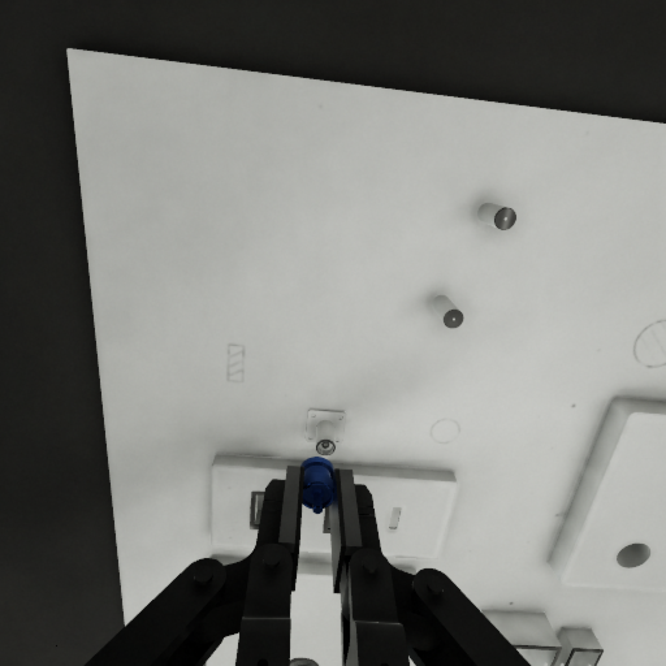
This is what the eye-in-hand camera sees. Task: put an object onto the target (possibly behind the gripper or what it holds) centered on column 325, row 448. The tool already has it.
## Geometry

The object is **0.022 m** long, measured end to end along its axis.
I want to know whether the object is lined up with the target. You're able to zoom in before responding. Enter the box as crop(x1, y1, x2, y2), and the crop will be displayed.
crop(250, 420, 390, 560)
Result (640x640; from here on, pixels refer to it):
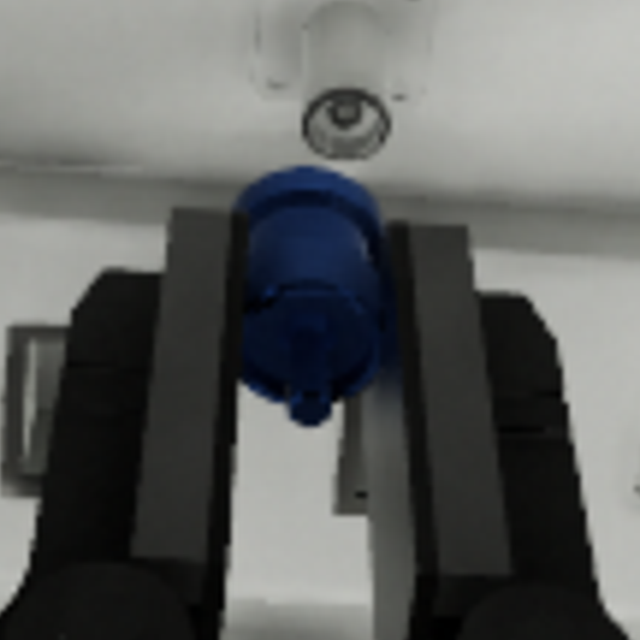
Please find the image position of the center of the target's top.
(346, 127)
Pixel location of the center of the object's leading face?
(305, 228)
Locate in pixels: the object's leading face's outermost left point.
(224, 229)
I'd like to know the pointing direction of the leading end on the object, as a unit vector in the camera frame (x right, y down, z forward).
[-0.04, -0.36, 0.93]
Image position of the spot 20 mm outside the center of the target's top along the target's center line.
(348, 272)
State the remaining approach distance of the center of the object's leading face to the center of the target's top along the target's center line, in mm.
10.4 mm
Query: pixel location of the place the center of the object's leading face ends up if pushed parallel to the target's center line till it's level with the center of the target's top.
(306, 155)
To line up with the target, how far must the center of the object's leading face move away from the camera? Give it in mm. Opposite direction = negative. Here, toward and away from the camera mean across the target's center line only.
-3.2
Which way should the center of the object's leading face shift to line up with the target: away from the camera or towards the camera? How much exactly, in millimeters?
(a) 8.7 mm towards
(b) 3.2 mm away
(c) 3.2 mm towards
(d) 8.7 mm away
c
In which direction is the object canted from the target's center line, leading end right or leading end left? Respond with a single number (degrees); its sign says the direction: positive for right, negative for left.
-0.9
